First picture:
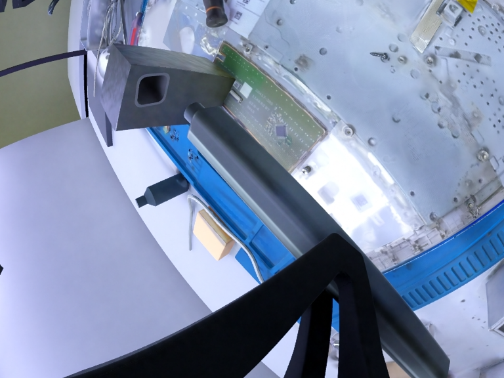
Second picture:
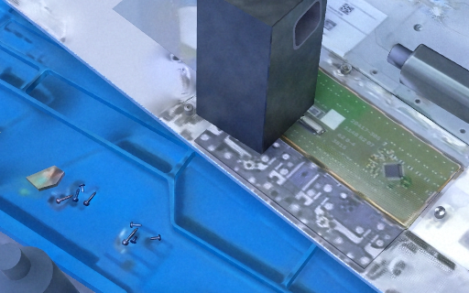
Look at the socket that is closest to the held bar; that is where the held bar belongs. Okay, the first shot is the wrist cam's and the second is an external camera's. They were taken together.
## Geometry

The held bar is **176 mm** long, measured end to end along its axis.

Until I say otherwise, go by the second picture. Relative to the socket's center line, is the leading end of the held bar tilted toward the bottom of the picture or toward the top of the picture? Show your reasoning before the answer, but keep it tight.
Leading end at x=392, y=52
30 mm back along its center line: x=450, y=86
If it were straight, that would be at x=451, y=84
The difference has a component of 2.1 px toward the bottom of the picture
At about 2.33 px/mm, that's 2.1 / 2.33 = 0.9 mm
Its tail end leans asin(0.9 / 30) = 2° that way, so its leading end points toward the top of the picture
Answer: Up
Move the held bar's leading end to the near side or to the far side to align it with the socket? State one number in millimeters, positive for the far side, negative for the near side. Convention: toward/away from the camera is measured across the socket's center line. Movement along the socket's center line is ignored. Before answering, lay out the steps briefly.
The second picture: leading end at x=392, y=52, socket at x=307, y=23
The first picture: leading end at x=192, y=110, socket at x=152, y=90
Let g be the gap along the axis, d the offset away from the second picture's camera, and s the offset downward in the second picture
s ≈ -7.1 mm
In the second picture it looks 39.3 mm out along the axis: 0.92 g + 0.38 d = 39.3
In the first picture it looks 7.8 mm across the axis (right is positive): 0.99 d - 0.15 s = 7.8
Solving: g = 39.9 mm, d = 6.8 mm
Answer: -6.8
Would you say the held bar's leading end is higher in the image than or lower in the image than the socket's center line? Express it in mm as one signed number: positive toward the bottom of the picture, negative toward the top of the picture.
-7.1
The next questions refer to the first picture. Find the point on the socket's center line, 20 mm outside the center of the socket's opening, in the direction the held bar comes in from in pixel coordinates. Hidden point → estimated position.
x=166, y=106
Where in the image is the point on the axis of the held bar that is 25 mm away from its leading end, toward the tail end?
x=225, y=144
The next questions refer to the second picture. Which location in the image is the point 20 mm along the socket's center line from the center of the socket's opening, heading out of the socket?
x=343, y=43
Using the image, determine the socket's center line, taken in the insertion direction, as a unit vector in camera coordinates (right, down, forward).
[-0.78, -0.49, 0.38]
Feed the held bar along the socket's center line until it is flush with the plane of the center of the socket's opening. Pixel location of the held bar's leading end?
x=320, y=12
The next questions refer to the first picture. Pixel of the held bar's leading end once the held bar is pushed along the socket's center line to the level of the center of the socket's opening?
x=157, y=75
